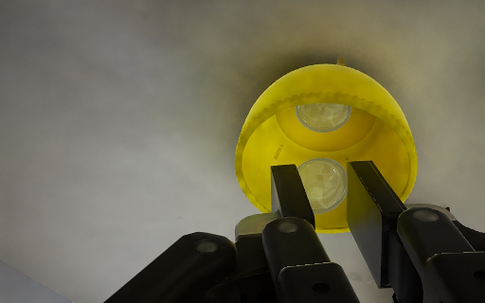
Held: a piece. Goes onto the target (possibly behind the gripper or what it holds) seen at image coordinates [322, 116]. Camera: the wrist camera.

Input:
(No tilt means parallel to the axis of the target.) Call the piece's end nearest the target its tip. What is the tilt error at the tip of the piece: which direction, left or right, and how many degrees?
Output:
Left, 12°

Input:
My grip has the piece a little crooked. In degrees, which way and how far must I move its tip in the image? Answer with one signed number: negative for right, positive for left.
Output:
-12°

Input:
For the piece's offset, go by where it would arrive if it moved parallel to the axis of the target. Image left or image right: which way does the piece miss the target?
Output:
Image left

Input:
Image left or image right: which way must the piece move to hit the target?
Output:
Image right

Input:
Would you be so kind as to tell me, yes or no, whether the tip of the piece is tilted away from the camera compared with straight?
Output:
Yes

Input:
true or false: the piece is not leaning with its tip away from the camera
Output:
false

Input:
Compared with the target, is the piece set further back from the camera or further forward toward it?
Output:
Further back

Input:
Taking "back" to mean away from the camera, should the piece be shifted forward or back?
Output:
forward

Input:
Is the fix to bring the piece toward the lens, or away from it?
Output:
Toward the lens, 3 mm.
